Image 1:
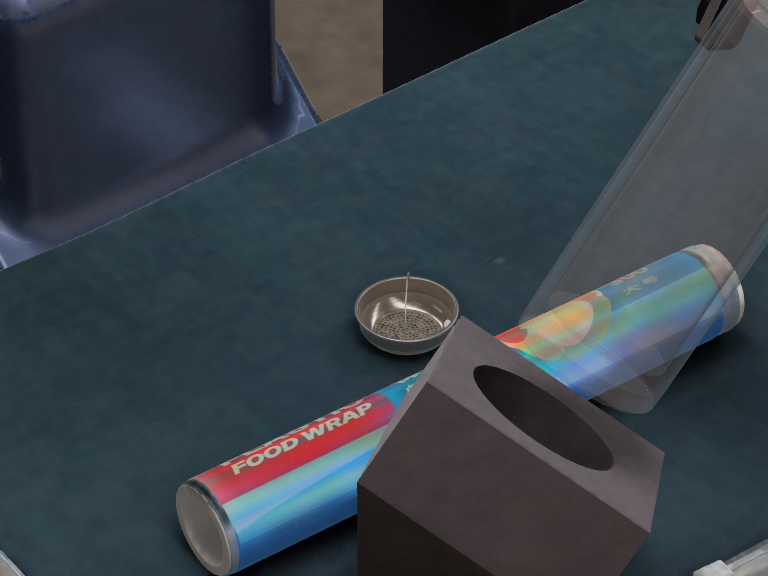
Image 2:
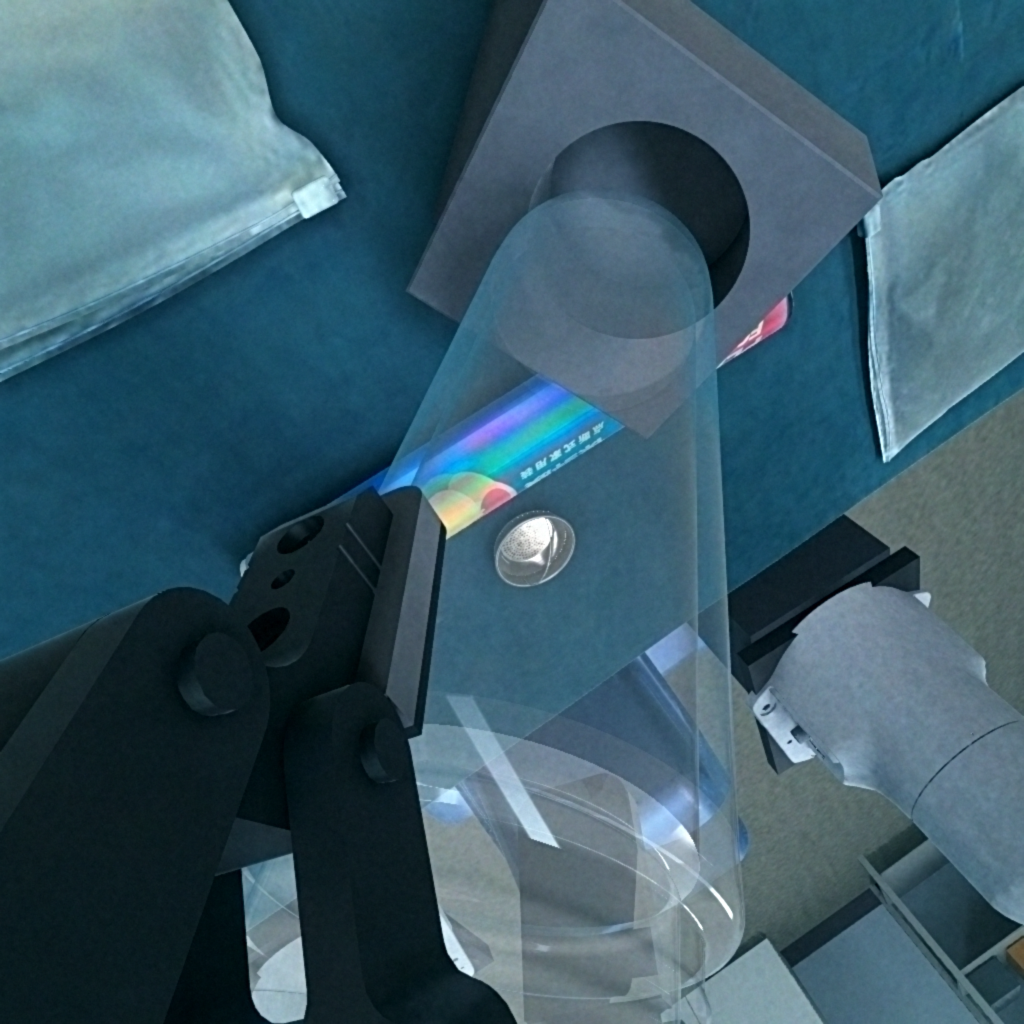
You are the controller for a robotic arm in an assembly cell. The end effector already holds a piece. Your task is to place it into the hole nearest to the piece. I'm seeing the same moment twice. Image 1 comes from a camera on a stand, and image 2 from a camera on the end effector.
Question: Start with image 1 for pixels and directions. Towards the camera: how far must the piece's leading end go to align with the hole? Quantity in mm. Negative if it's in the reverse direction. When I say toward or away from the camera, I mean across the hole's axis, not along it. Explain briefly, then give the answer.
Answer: Image 1: leading end at (585, 364), hole at (543, 417)
Image 2: leading end at (597, 301), hole at (633, 241)
Let g be the gap along the axis, d the offset away from image 1's camera, and s the offset to the right in image 1
s ≈ 1.3 mm
In image 1 it looks 27.8 mm out along the axis: 0.96 g + 0.27 d = 27.8
In image 2 it looks 18.9 mm out along the axis: 0.42 g + 0.83 d - 0.37 s = 18.9
Solving: g = 26.1 mm, d = 10.1 mm
So: 10.1

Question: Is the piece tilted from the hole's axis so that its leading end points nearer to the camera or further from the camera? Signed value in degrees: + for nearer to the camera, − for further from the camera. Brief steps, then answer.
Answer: Leading end at (585, 364)
50 mm back along its center line: (649, 268)
If it were straight, that would be at (653, 268)
The difference has a component of 2.0 px nearer to the camera
At about 0.52 px/mm, that's 2.0 / 0.52 = 3.8 mm
Its back end leans asin(3.8 / 50) = 4° that way, so its leading end points further from the camera
So: -4

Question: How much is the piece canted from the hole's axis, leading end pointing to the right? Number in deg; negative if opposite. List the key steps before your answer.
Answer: Leading end at (585, 364)
50 mm back along its center line: (649, 268)
If it were straight, that would be at (653, 268)
The difference has a component of 3.2 px to the left
At about 2.45 px/mm, that's 3.2 / 2.45 = 1.3 mm
Its back end leans asin(1.3 / 50) = 1° that way, so its leading end points to the right
So: 1
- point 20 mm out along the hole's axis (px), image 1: (570, 379)
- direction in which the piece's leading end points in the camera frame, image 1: [-0.50, 0.79, 0.34]
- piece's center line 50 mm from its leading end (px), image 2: (578, 391)
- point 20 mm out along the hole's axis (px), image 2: (625, 270)
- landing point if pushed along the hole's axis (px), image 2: (610, 262)
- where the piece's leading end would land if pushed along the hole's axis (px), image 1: (550, 413)

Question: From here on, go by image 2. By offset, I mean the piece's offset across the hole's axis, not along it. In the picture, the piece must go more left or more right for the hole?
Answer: More right
